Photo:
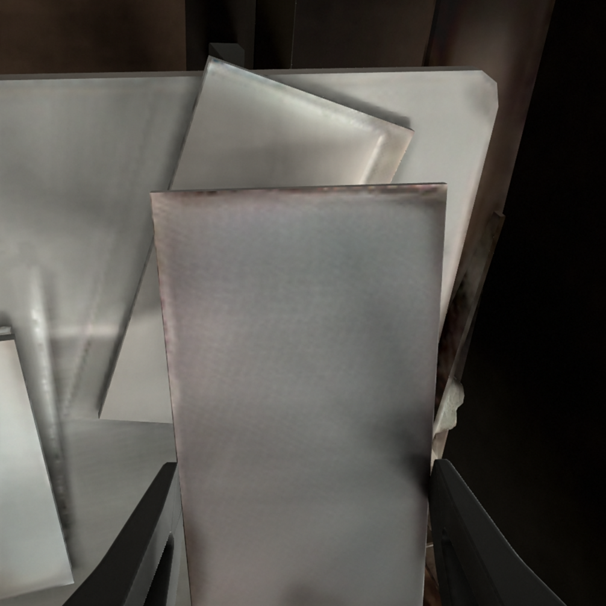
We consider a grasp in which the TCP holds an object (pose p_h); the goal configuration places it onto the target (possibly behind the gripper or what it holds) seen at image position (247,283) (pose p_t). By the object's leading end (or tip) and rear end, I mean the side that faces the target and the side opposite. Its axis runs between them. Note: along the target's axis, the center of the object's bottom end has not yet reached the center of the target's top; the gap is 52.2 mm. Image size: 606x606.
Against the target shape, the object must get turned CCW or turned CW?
CW

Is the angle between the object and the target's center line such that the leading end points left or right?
right

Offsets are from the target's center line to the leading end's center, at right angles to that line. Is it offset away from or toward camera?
Away

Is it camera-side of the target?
No.

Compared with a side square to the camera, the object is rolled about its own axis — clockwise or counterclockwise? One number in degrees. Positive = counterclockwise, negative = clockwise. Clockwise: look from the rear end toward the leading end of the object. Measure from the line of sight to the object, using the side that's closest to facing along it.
-7

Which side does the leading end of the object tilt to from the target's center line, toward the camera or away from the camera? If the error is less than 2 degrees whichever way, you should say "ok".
away

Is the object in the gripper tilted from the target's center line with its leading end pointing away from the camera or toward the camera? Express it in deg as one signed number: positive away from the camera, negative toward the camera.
20

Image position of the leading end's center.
[305, 427]

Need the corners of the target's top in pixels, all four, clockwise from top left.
[209, 56], [417, 131], [272, 430], [97, 419]

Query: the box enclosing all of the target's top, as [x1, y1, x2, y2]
[97, 56, 417, 430]

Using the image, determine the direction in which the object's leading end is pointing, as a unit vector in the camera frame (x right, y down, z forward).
[-0.08, -0.32, 0.94]

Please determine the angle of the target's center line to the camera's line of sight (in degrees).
36 degrees

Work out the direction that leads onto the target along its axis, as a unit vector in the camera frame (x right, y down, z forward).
[-0.32, -0.55, 0.77]

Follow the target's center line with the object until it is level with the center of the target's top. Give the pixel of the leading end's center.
[251, 305]
